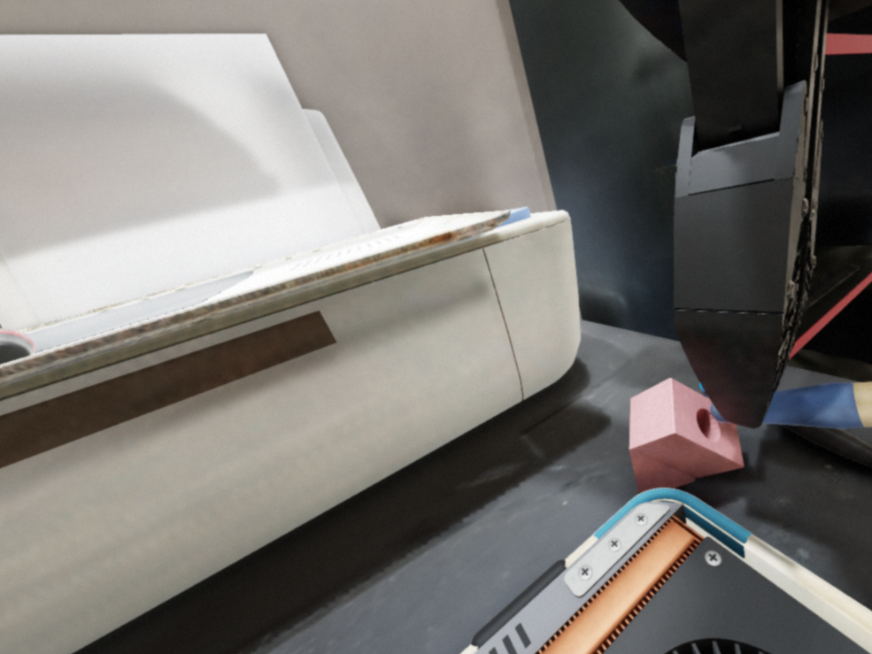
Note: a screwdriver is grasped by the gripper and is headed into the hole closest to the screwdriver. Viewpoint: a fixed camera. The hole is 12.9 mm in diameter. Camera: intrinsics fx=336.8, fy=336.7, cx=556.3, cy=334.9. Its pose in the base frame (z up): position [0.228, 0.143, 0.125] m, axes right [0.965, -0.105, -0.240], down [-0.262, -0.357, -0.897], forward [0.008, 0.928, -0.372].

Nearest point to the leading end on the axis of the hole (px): (711, 423)
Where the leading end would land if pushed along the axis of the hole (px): (709, 411)
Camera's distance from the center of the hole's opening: 14.7 cm

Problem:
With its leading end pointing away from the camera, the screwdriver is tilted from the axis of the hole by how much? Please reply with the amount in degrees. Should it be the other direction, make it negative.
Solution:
-7

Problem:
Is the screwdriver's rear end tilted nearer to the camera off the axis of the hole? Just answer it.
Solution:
No
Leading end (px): (712, 410)

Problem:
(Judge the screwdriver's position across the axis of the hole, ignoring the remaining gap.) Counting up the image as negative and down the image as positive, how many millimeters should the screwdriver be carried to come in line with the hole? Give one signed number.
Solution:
+4 mm

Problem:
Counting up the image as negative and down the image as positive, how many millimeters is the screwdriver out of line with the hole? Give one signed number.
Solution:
-4 mm
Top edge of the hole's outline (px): (700, 408)
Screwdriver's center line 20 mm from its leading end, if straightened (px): (760, 391)

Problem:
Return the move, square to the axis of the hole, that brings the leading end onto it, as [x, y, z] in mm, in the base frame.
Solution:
[-3.3, -5.3, -1.4]
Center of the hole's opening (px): (708, 424)

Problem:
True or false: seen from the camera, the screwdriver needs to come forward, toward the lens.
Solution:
True

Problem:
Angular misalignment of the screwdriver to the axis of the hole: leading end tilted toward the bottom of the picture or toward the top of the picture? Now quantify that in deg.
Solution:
Up, 18 deg

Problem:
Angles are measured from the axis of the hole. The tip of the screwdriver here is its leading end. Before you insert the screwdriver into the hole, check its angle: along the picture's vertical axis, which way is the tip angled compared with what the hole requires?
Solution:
Up
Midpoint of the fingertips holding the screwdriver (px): (747, 417)
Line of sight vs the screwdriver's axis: 67 deg
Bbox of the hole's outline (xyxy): [696, 408, 720, 441]
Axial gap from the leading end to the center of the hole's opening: 2 mm
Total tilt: 19 deg
